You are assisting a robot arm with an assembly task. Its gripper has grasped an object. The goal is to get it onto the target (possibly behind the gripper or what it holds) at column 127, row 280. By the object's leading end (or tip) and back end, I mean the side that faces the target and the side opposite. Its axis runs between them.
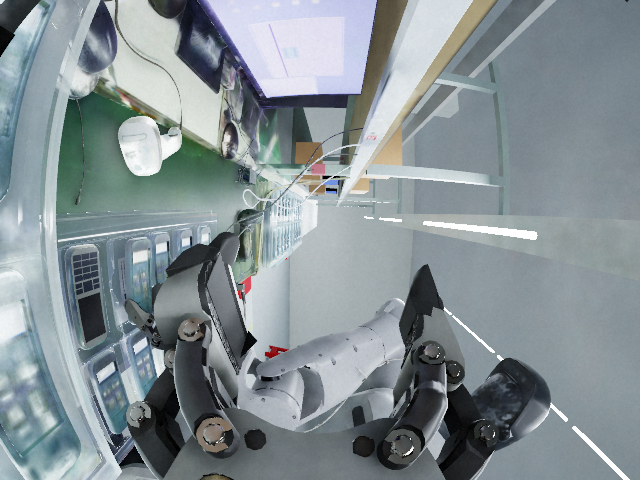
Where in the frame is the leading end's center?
[135, 280]

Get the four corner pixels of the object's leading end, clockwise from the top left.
[124, 239], [146, 236], [147, 314], [128, 325]

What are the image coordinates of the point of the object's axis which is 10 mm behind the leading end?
[140, 281]

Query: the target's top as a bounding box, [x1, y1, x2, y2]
[117, 255, 136, 306]

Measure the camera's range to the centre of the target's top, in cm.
45.6 cm

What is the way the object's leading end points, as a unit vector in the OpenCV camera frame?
[-0.99, -0.11, 0.04]

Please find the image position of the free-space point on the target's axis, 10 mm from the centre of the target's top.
[131, 281]

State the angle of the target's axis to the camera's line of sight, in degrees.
49 degrees

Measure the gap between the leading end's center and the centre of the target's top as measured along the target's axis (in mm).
13.9 mm

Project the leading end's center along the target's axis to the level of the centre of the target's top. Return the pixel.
[129, 279]

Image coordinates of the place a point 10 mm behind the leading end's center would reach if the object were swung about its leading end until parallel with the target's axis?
[140, 281]

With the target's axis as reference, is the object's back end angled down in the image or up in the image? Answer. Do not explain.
down

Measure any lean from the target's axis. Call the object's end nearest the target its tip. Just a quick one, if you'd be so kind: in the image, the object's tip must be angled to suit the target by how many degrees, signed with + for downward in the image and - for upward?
+4°

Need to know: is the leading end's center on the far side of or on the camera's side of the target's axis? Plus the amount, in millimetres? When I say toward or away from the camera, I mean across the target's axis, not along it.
Hard to tell from this view: somewhere between 4.0 mm to the camera's side and 7.0 mm to the far side. I'd look again from closer, or from another side.

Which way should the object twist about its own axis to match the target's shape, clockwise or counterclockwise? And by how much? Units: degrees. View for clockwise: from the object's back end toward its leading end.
counterclockwise, 1 degree

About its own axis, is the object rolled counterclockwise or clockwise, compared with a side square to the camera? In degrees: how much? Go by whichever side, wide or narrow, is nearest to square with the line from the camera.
counterclockwise, 20 degrees
